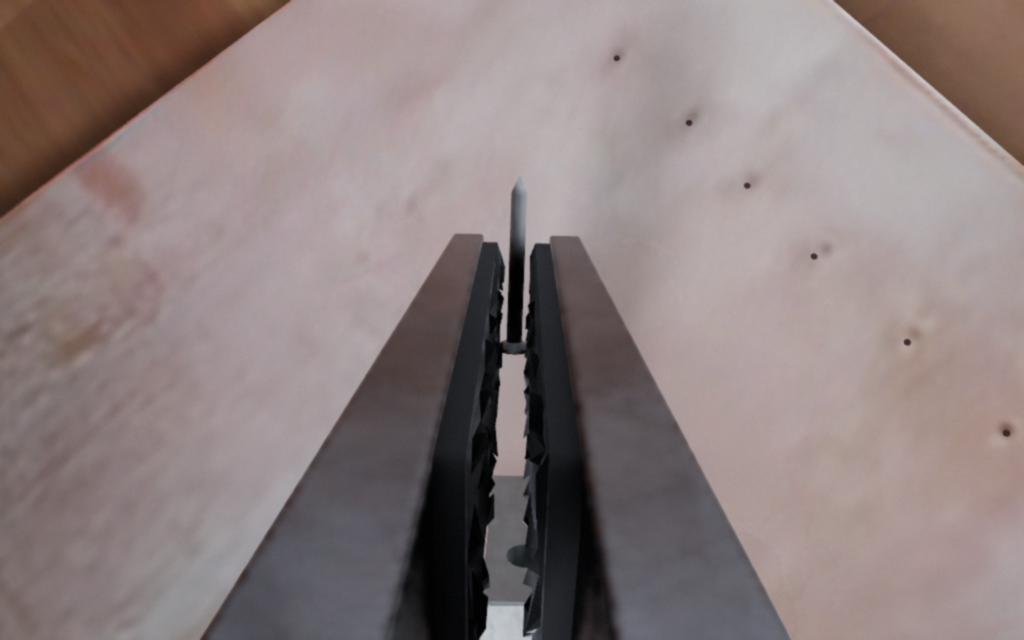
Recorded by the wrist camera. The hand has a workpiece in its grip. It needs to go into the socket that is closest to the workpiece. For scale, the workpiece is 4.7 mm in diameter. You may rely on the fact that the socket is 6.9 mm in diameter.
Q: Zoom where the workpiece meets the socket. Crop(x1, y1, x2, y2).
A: crop(200, 20, 820, 640)
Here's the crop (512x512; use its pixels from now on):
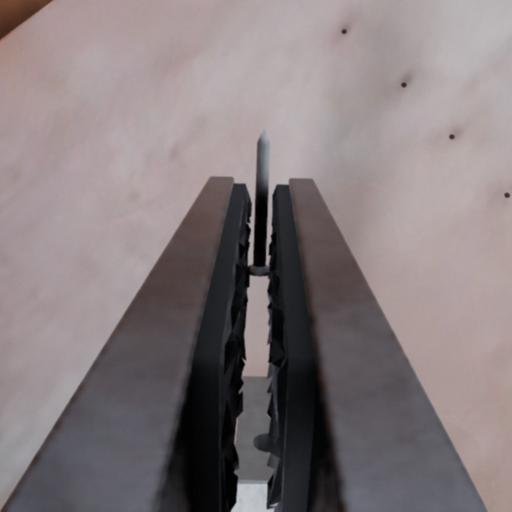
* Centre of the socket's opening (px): [268, 442]
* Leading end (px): [259, 272]
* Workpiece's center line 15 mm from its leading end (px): [262, 183]
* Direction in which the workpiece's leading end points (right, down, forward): [-0.03, 0.97, 0.23]
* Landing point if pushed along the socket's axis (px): [255, 485]
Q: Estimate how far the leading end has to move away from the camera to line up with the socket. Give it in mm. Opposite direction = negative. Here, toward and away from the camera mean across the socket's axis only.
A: +13.7
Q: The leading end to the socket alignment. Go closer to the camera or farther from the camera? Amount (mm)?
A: 13.7 mm farther
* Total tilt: 1.0 degrees
